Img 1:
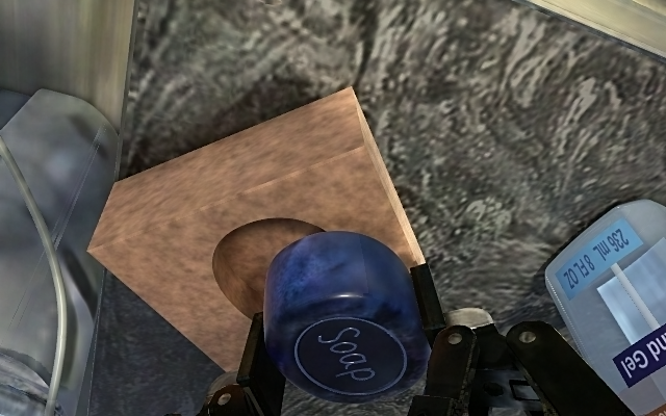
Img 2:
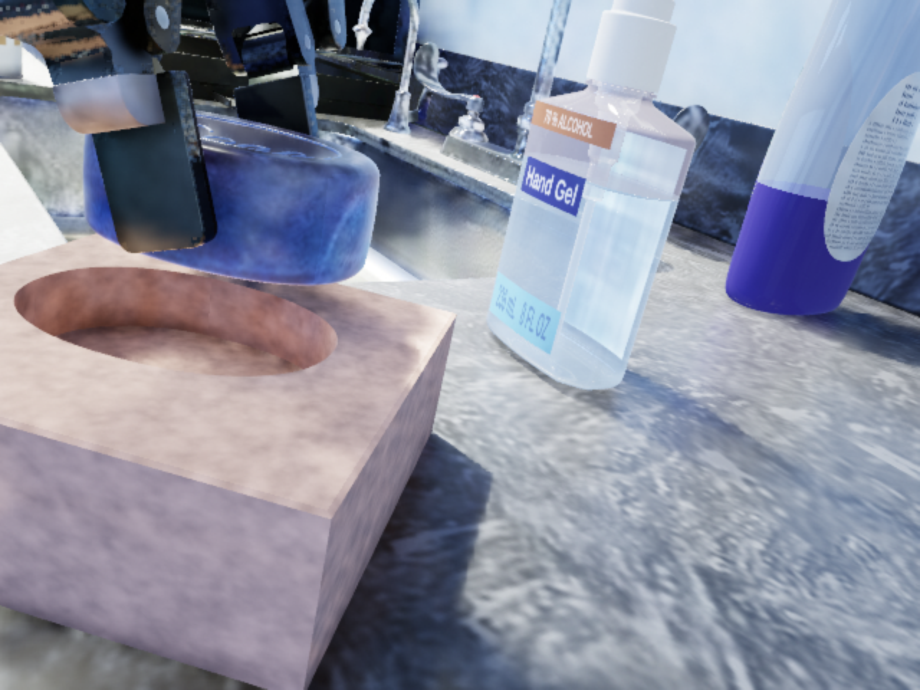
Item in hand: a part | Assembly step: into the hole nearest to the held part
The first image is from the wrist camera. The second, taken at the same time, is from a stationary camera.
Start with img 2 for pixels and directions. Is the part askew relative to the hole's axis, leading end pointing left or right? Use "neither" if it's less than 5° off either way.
neither
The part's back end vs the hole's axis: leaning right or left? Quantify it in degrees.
right, 0.4°
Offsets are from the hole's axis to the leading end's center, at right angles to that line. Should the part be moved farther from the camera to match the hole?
No
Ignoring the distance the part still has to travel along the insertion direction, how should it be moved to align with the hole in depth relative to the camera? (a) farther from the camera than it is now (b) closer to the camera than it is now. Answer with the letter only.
b
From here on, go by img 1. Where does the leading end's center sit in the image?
(343, 292)
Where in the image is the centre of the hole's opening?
(291, 283)
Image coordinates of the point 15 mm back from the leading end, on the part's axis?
(348, 325)
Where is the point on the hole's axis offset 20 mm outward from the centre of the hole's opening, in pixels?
(292, 323)
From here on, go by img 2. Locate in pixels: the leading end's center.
(229, 243)
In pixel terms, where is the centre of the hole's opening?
(183, 315)
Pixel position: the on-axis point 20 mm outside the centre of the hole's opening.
(188, 236)
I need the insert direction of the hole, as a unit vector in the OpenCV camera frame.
[-0.20, 0.91, 0.37]
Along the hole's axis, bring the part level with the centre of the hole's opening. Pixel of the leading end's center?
(225, 290)
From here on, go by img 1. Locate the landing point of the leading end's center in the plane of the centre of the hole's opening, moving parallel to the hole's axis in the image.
(340, 266)
